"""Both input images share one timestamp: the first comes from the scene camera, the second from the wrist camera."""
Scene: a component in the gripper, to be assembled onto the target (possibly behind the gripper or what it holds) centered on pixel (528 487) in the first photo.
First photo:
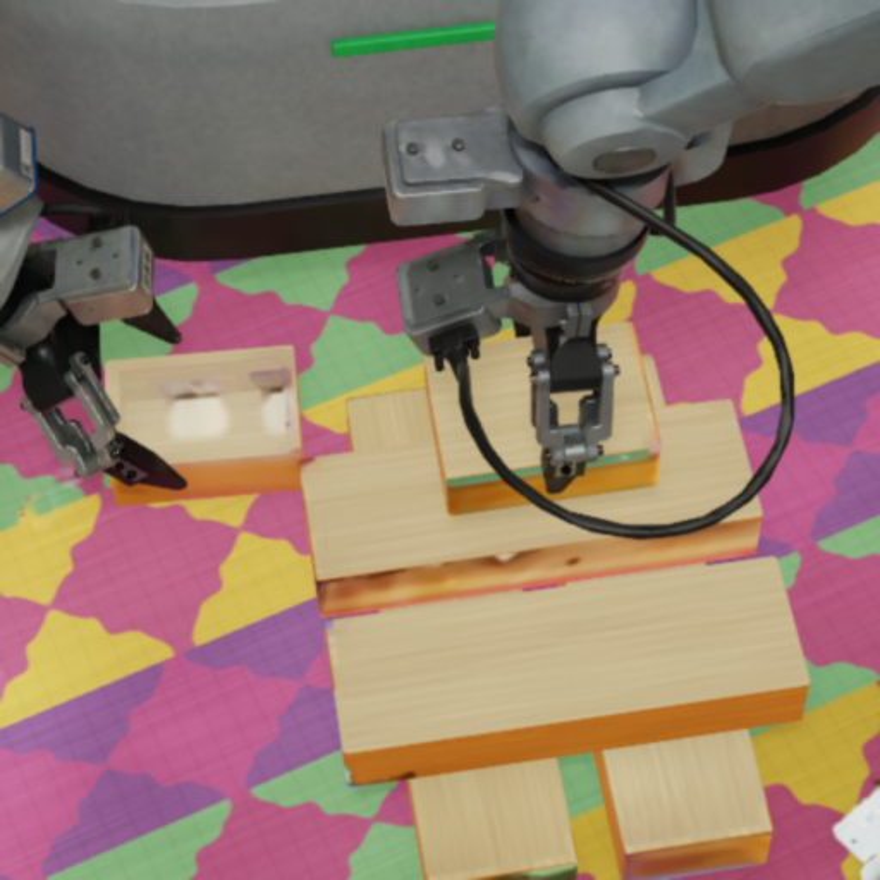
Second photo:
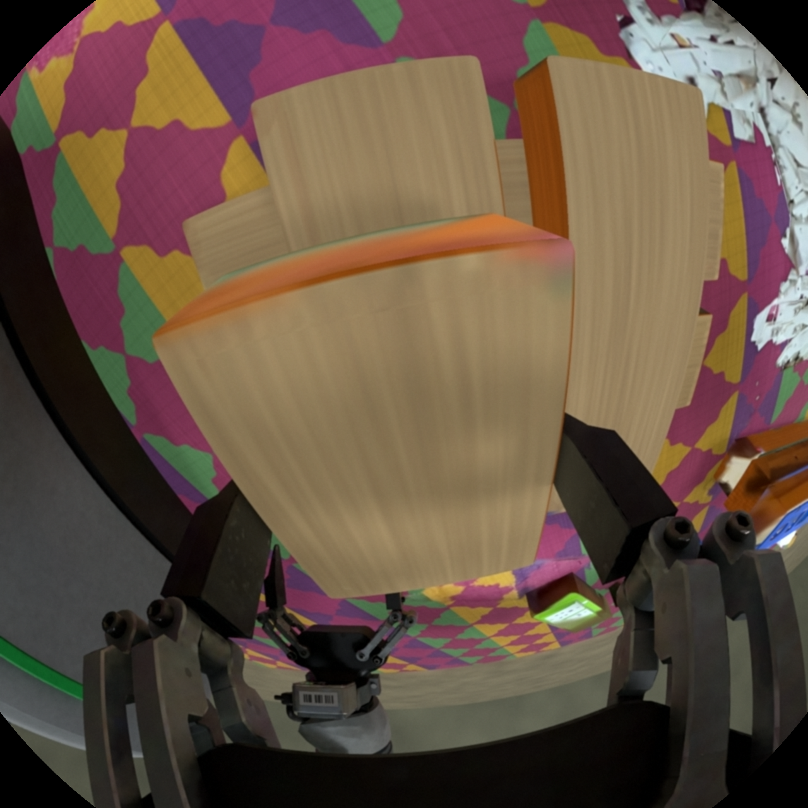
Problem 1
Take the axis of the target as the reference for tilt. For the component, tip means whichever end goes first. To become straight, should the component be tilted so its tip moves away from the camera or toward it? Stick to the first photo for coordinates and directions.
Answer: It should be tilted so its tip moves toward the camera.
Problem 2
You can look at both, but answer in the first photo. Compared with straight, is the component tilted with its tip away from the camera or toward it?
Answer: It's tilted with its tip away from the camera.
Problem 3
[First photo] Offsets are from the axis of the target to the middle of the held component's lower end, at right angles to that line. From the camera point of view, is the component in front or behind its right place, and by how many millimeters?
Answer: Behind, 11.8 mm
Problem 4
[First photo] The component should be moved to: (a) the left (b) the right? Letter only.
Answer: a
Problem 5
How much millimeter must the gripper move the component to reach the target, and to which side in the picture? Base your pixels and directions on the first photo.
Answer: 6.1 mm to the left
